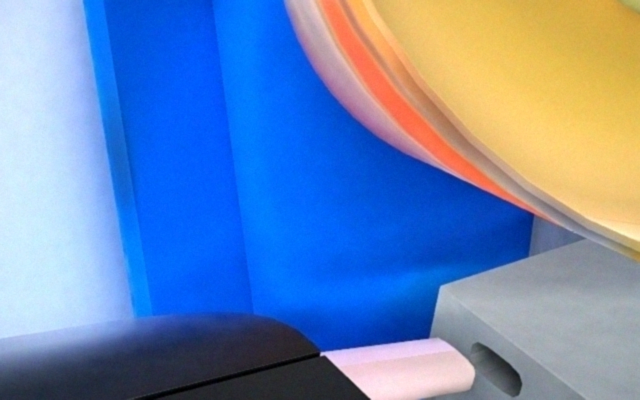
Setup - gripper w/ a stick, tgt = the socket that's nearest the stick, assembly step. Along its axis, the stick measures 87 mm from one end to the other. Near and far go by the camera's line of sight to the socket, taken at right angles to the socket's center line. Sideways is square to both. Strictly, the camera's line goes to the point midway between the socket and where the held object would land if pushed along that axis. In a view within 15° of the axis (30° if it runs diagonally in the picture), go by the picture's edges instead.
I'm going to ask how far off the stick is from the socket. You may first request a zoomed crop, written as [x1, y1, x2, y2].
[300, 130, 570, 400]
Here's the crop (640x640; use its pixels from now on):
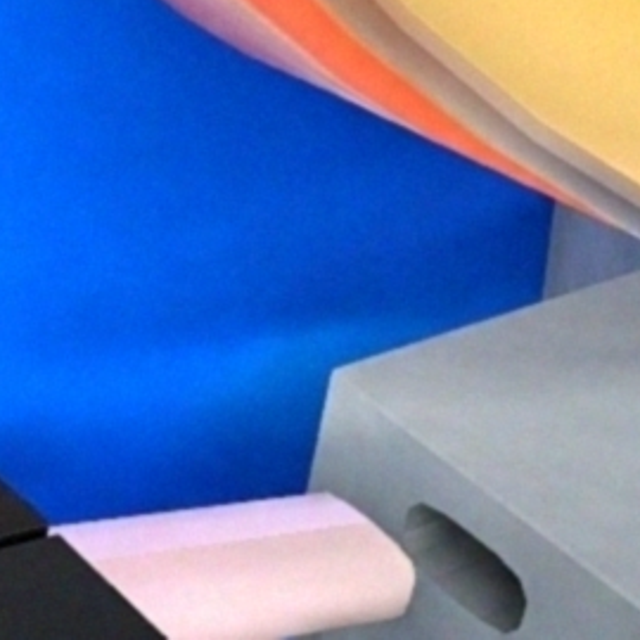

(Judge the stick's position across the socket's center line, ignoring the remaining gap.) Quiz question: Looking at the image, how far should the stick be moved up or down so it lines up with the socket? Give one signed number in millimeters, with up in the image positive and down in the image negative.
-3.6 mm

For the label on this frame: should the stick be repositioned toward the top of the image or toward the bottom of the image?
Bottom

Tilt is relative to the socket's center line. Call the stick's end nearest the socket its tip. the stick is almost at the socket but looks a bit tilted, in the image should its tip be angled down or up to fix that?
its tip should be angled up.

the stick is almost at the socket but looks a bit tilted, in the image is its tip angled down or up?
its tip is angled down.
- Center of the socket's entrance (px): (462, 566)
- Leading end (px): (375, 551)
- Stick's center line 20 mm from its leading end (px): (161, 584)
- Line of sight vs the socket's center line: 49°
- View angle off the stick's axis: 49°
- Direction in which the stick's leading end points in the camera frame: [0.85, 0.01, 0.52]
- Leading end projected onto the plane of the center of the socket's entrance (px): (447, 521)
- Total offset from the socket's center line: 3.6 mm
